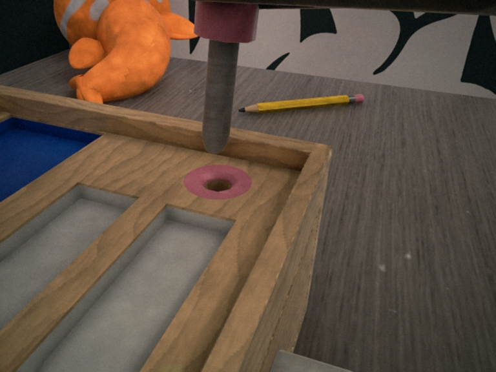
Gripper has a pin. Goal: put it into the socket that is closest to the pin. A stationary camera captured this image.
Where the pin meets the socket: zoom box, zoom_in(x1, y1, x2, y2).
zoom_in(140, 70, 350, 280)
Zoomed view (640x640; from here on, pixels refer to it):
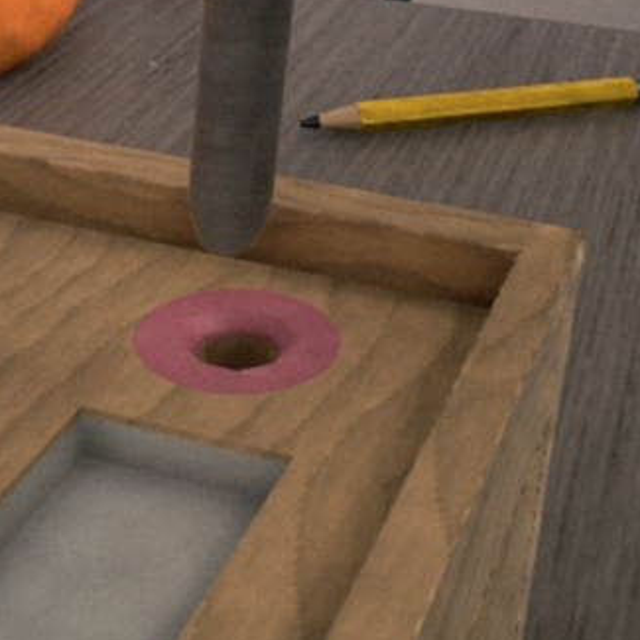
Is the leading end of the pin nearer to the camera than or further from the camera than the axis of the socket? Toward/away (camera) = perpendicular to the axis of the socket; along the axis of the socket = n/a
Nearer
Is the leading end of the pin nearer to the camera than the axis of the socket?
Yes
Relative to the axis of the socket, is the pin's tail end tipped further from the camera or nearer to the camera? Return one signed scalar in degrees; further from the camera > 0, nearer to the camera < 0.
5
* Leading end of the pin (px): (225, 245)
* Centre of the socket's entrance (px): (237, 338)
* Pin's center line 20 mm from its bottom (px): (245, 39)
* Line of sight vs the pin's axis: 68 degrees
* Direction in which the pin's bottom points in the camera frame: [-0.12, 0.89, 0.43]
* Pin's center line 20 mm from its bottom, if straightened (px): (227, 44)
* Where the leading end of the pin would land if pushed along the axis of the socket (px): (224, 374)
